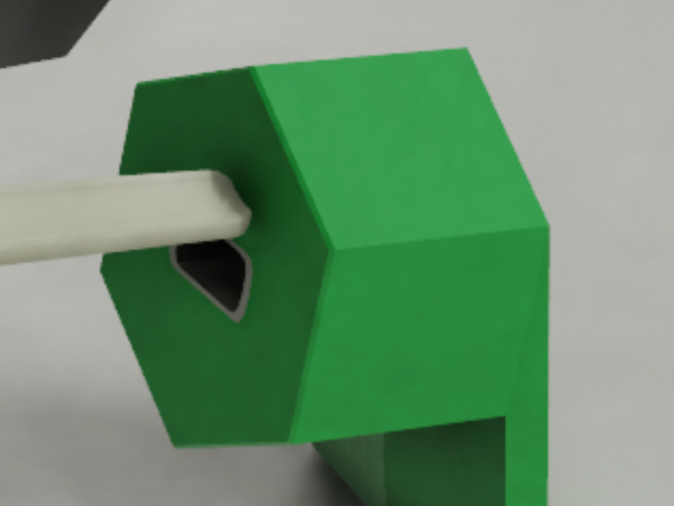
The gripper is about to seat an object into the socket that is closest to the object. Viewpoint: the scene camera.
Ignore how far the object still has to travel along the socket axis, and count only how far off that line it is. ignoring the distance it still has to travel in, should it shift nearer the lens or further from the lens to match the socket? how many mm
further from the lens, 9.0 mm
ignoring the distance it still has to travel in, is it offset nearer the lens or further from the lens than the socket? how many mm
nearer the lens, 9.0 mm
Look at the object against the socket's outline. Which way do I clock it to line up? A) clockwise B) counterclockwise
B
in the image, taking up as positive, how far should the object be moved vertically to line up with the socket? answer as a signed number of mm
-7.2 mm
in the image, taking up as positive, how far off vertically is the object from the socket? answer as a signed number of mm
+7.2 mm
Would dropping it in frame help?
Yes
